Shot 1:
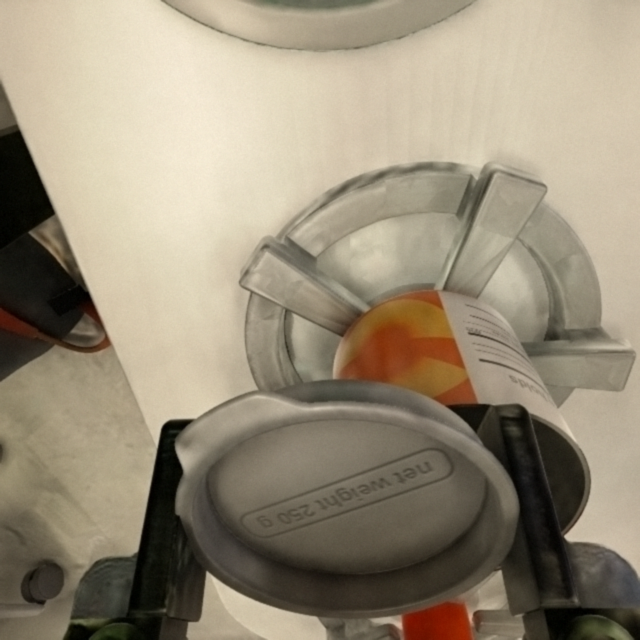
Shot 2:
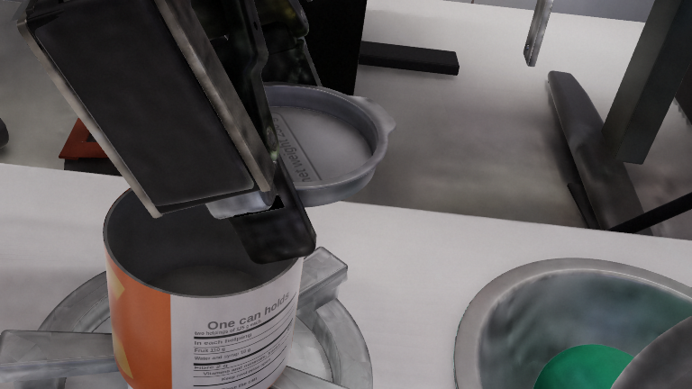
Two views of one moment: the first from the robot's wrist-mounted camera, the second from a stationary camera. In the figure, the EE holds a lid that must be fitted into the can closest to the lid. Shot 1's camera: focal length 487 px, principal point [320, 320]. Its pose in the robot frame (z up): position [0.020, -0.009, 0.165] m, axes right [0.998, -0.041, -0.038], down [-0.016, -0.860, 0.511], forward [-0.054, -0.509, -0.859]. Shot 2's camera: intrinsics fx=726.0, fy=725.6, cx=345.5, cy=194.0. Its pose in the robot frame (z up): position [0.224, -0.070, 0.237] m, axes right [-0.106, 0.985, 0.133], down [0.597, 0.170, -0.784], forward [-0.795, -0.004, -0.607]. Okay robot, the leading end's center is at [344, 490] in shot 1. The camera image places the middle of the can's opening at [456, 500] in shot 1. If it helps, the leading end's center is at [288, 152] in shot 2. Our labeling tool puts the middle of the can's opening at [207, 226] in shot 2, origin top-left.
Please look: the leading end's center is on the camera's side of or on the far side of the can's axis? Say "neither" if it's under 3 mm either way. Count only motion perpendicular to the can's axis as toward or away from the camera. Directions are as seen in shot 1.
camera's side

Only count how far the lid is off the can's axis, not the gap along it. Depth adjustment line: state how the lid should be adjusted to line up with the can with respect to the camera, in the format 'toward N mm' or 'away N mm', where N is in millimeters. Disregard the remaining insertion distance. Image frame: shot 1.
away 24.4 mm

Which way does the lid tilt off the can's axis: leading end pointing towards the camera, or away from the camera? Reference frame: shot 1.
towards

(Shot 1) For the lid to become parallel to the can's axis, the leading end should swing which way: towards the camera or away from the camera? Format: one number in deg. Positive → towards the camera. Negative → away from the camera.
-1.7

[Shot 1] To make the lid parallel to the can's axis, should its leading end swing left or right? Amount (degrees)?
left, 0.6 degrees

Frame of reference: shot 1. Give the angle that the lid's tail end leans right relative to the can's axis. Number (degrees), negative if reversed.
-0.6
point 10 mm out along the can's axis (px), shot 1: [465, 535]
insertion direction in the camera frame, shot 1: [0.04, -0.51, 0.86]
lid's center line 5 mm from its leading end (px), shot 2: [289, 140]
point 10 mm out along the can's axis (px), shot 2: [208, 202]
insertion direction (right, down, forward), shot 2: [-0.13, 0.78, 0.61]
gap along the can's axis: 0.0144 m
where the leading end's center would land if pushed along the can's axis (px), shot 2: [285, 186]
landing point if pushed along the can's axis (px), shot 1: [344, 441]
